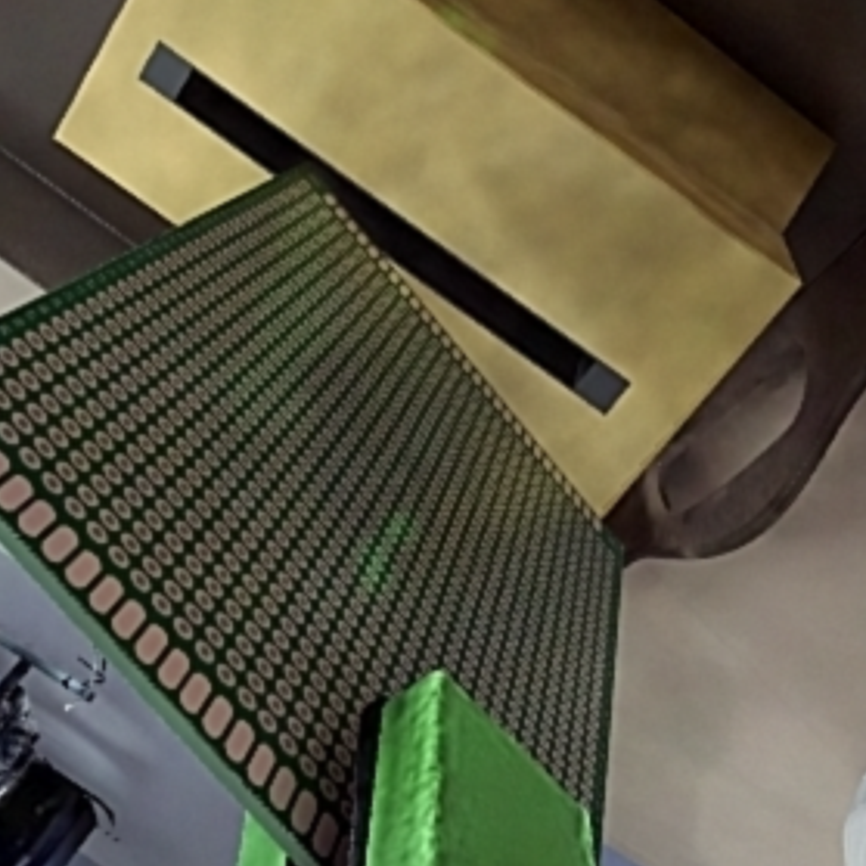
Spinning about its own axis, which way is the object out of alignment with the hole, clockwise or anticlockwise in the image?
It's out clockwise.
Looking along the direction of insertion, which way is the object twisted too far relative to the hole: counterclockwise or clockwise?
clockwise
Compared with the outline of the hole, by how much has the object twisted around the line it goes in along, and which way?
Clockwise, 15.2°.
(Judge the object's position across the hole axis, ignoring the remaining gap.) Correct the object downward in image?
No
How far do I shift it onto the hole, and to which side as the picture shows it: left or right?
17.4 mm to the left
